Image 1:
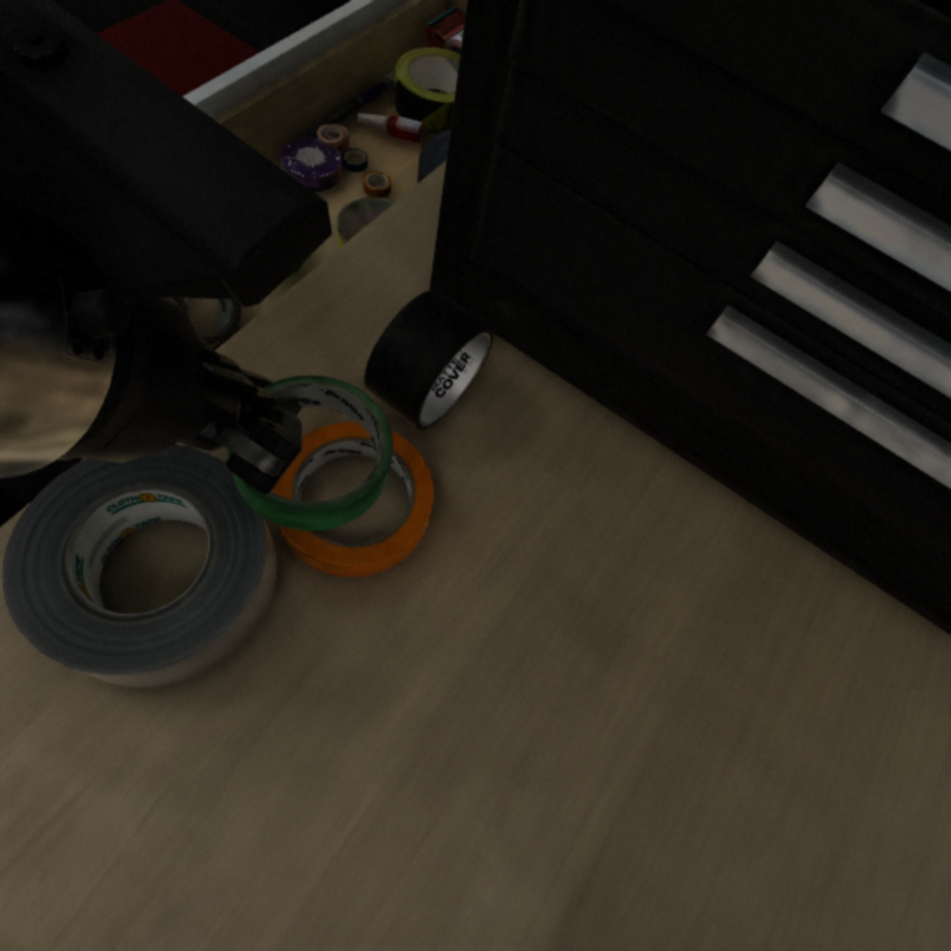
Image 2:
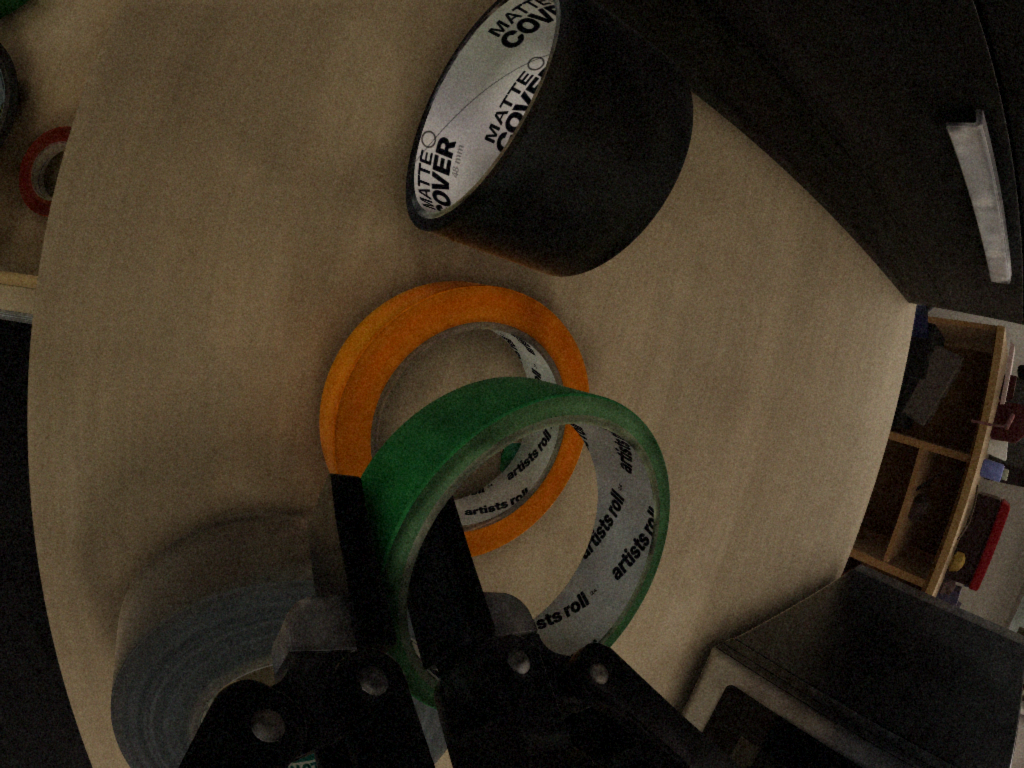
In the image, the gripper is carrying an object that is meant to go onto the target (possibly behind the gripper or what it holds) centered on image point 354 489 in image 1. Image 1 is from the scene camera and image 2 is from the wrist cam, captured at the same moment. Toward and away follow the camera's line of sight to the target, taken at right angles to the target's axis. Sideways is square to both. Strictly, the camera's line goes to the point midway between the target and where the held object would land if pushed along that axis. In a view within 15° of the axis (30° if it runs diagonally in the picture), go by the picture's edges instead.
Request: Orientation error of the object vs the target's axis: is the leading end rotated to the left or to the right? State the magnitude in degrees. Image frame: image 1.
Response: Left, 3 degrees
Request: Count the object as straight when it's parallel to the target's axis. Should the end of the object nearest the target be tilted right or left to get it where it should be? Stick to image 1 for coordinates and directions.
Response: right
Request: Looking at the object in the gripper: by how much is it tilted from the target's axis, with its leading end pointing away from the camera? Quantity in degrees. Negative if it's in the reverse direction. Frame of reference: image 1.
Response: -1
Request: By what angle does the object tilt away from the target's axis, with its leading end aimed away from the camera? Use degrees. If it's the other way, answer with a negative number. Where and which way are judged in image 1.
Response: -1
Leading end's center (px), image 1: (313, 461)
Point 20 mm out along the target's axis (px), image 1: (353, 477)
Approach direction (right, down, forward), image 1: [-0.16, 0.43, 0.89]
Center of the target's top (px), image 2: (477, 432)
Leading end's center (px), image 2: (495, 535)
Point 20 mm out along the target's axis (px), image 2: (505, 449)
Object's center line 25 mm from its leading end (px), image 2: (549, 574)
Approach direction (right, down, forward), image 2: [-0.53, -0.22, 0.82]
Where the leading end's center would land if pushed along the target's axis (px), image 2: (427, 474)
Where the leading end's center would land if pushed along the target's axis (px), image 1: (318, 493)
